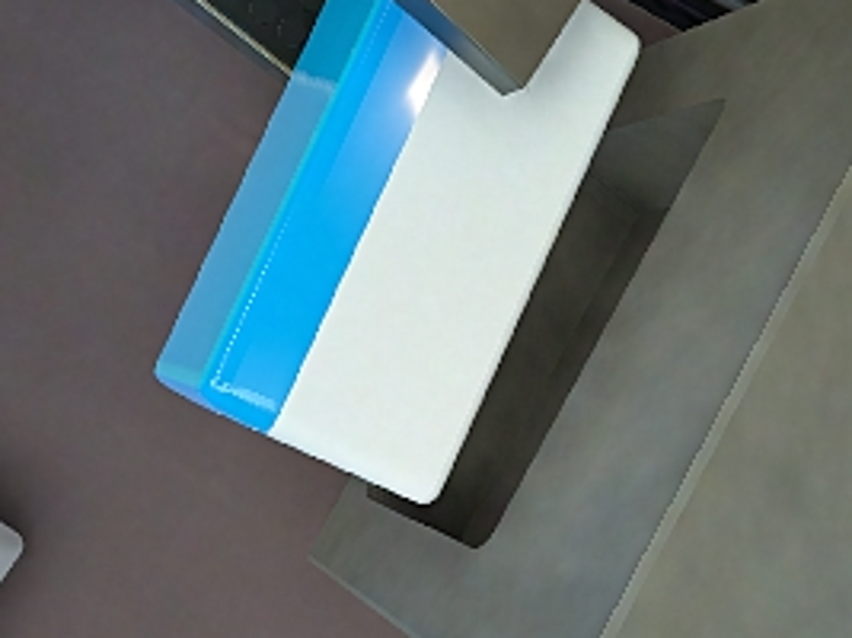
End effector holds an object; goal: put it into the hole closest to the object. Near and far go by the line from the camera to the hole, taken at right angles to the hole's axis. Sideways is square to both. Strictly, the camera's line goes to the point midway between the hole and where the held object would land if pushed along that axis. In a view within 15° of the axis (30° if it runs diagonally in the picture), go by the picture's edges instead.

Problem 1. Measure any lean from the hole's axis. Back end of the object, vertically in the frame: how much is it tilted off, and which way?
5°, down

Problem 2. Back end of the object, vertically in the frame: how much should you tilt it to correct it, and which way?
5°, up

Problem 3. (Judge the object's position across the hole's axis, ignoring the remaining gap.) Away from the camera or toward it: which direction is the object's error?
Away from the camera.

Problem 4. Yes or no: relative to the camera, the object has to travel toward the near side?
Yes
